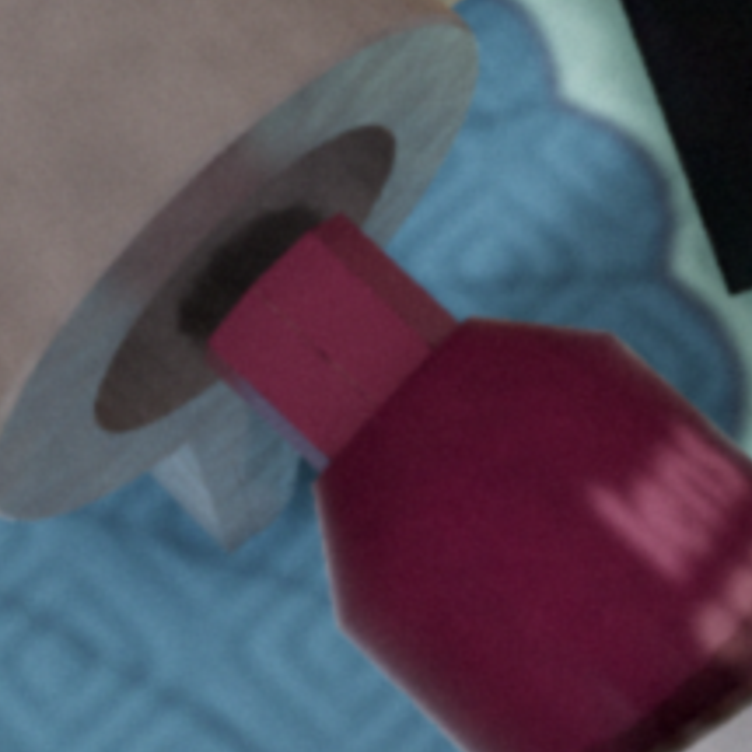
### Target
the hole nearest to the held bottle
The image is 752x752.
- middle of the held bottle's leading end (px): [271, 286]
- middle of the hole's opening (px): [251, 282]
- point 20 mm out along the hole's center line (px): [427, 453]
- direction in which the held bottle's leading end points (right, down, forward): [-0.73, -0.68, 0.08]
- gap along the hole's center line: 2.4 mm
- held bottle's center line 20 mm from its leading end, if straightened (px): [454, 463]
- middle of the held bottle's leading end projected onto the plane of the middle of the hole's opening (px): [250, 266]
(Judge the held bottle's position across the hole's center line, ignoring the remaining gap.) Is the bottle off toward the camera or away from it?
toward
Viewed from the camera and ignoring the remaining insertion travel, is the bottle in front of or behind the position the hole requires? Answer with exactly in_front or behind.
in_front
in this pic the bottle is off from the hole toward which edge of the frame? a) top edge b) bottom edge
a
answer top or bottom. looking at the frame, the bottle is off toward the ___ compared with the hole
top
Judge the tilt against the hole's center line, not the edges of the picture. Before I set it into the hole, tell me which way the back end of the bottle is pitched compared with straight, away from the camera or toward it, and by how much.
Away from the camera by 8°
